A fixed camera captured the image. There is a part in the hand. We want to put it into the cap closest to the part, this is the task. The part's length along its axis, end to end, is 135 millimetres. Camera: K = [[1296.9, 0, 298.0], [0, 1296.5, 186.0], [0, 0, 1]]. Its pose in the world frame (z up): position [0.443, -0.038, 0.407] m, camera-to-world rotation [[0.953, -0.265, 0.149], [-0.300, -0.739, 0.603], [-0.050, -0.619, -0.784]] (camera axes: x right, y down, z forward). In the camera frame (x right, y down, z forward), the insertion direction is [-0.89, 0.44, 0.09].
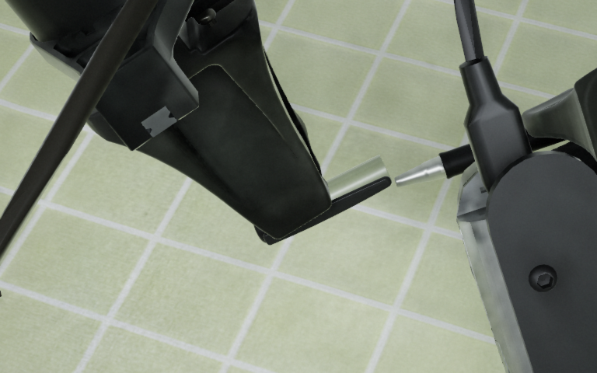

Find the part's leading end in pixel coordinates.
(395, 182)

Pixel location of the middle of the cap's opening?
(386, 168)

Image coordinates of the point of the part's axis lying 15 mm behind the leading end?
(441, 166)

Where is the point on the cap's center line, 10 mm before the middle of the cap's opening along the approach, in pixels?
(416, 154)

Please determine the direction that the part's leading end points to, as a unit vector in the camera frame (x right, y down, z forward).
[-0.95, 0.32, 0.05]

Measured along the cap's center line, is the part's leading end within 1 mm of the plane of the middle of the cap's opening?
yes

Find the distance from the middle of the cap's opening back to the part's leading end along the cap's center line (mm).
0.5

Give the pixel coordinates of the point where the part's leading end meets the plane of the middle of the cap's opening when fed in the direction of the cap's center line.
(394, 183)

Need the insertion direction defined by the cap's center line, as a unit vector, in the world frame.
[-0.95, 0.00, -0.30]

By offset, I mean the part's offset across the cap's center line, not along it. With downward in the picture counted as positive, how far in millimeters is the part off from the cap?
+5.0 mm

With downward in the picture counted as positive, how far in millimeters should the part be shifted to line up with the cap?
-5.0 mm

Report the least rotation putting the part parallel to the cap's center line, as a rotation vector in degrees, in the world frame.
[-1, -6, 4]

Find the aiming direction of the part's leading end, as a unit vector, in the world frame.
[-0.98, 0.07, -0.19]

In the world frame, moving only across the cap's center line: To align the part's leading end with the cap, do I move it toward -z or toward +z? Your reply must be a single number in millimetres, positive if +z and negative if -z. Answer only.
8.0

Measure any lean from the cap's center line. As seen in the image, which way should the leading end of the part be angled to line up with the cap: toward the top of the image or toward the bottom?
bottom

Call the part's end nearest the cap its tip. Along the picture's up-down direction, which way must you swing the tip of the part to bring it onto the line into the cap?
Downward
